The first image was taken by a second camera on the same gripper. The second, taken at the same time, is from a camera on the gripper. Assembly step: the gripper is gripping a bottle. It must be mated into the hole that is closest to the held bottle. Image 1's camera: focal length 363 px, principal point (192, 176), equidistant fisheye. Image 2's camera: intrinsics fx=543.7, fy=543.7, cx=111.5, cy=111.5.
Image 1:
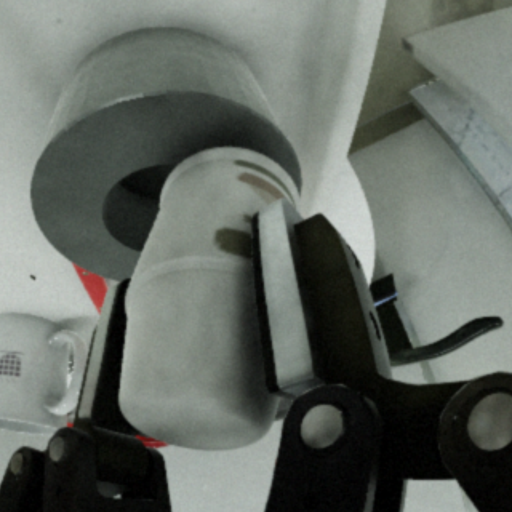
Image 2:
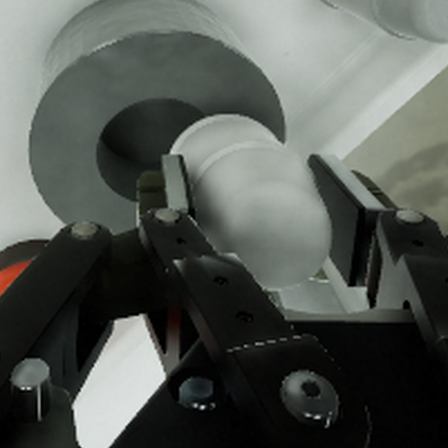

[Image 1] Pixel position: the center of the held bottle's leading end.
(230, 210)
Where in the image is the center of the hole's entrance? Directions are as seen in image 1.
(168, 215)
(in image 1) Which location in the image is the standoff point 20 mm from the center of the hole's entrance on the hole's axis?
(172, 261)
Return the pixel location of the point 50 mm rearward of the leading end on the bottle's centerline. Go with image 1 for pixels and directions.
(208, 345)
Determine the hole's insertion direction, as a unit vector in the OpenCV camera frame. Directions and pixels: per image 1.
[-0.11, -0.66, 0.74]
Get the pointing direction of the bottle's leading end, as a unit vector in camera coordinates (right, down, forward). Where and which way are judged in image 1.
[0.17, -0.47, 0.86]
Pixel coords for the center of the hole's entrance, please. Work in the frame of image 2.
(157, 154)
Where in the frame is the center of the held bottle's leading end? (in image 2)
(225, 173)
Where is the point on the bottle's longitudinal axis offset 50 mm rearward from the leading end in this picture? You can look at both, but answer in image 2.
(258, 215)
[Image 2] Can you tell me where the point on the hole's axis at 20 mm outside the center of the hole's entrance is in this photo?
(165, 184)
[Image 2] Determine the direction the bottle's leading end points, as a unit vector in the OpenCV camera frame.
[0.03, -0.11, 0.99]
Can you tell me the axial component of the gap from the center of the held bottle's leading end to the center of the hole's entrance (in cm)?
1.22 cm
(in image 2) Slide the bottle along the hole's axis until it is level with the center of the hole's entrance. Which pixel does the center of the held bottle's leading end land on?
(218, 155)
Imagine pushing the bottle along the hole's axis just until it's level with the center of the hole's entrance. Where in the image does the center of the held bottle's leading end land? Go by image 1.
(223, 183)
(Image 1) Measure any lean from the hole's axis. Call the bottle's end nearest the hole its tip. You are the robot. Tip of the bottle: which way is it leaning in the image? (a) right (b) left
a
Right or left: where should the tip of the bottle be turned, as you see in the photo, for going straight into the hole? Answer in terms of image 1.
left
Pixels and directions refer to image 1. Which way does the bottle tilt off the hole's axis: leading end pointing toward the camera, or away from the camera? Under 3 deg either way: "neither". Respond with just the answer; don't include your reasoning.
away
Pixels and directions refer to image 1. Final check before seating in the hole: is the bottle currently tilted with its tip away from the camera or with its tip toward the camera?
It is tilted with its tip 15.2° away from the camera.
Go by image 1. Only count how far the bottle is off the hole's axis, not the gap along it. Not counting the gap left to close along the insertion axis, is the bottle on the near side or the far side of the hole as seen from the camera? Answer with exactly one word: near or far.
near
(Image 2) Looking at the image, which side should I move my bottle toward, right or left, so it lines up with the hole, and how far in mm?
Left, 21.4 mm
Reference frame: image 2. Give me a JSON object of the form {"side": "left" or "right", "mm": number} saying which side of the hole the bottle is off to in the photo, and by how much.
{"side": "right", "mm": 21.4}
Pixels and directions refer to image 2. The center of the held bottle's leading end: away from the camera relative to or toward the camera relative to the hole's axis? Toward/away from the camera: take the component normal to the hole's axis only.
away
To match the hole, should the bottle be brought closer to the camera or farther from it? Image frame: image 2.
Closer
